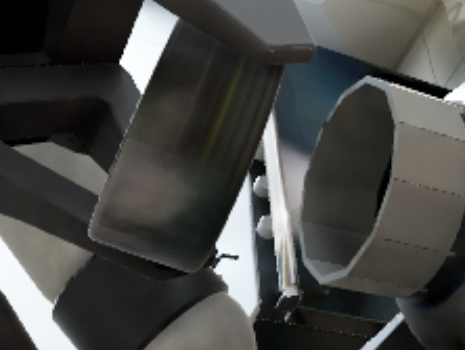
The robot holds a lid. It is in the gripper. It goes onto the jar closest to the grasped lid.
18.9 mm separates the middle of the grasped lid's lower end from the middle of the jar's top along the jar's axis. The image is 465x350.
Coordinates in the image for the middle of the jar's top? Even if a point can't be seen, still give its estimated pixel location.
(343, 177)
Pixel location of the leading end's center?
(242, 155)
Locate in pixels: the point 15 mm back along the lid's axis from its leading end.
(166, 126)
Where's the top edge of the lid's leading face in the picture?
(288, 41)
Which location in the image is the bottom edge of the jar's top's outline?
(316, 282)
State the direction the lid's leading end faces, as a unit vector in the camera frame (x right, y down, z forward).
[0.89, 0.38, 0.24]
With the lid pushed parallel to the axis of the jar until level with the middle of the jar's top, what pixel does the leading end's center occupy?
(332, 176)
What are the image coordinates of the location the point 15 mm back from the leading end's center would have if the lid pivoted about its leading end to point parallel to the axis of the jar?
(164, 136)
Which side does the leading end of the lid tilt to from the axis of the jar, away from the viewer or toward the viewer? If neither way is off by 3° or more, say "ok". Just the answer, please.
toward
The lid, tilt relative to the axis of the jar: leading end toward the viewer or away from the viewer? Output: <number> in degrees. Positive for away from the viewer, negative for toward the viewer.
-11
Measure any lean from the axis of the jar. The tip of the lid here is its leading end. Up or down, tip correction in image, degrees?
Up 6°
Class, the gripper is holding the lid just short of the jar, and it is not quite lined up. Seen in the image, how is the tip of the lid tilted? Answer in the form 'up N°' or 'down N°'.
down 6°
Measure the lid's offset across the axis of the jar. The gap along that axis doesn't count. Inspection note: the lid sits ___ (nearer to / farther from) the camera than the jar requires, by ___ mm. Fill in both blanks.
Farther from, 5.4 mm
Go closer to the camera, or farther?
Closer.
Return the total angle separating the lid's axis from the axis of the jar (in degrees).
13
